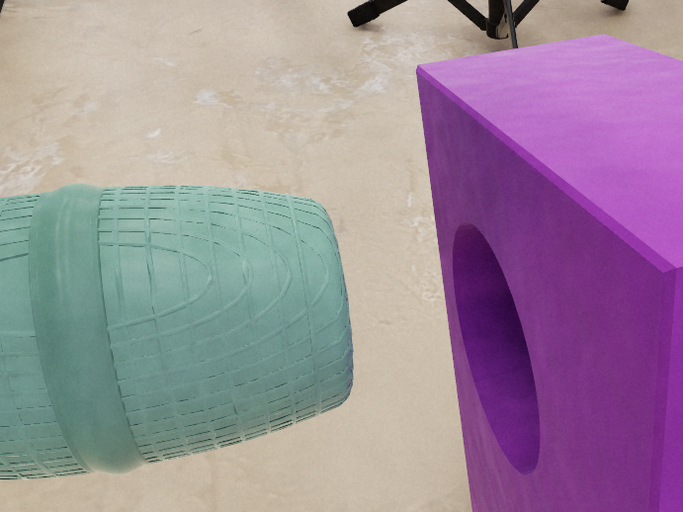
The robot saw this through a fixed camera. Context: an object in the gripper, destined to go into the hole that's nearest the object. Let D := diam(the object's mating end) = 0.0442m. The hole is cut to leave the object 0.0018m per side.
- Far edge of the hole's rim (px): (465, 349)
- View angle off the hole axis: 77 deg
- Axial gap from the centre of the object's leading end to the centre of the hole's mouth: 25 mm

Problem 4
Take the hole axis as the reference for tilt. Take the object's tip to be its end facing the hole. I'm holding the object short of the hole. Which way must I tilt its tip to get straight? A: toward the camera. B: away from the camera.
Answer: A

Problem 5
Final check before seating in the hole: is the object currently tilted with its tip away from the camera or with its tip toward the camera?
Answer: It is tilted with its tip 4° away from the camera.
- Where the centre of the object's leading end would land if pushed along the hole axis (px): (475, 270)
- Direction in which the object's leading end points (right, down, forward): [0.95, -0.14, 0.28]

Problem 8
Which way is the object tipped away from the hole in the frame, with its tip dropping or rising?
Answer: dropping

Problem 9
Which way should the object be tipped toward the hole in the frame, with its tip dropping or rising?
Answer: rising
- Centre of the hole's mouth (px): (491, 349)
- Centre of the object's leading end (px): (341, 301)
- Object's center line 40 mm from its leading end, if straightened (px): (99, 357)
